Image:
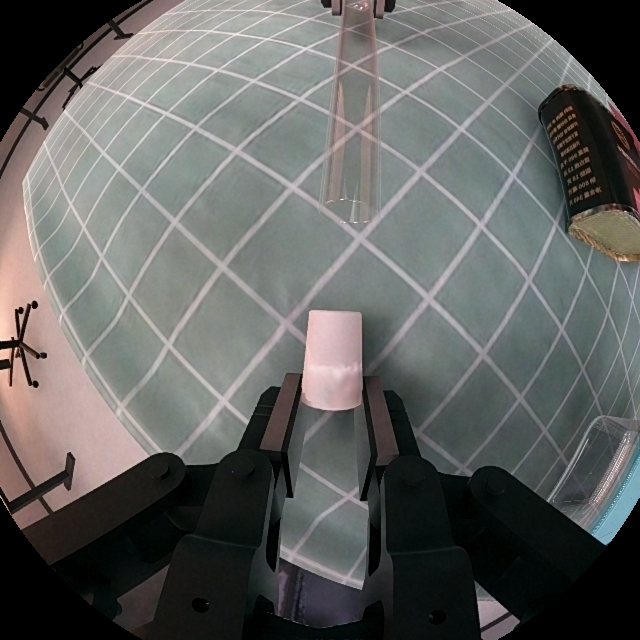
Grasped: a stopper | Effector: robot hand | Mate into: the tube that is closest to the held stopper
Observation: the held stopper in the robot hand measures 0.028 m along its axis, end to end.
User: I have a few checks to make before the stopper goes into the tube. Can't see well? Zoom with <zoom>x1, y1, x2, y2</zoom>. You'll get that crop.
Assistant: <zoom>190, 90, 490, 390</zoom>
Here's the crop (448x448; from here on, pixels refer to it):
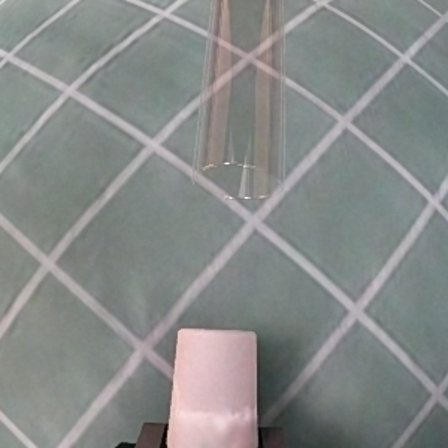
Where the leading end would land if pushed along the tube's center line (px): (229, 185)
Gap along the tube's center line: 31.3 mm
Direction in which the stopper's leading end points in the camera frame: [0.04, -1.00, -0.02]

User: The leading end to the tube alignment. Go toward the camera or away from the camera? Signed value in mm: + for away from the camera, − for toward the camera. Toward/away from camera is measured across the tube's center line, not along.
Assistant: -0.3
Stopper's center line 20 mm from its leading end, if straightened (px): (208, 425)
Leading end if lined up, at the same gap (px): (226, 331)
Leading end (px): (217, 330)
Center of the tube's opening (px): (237, 185)
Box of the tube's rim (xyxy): [195, 167, 280, 199]
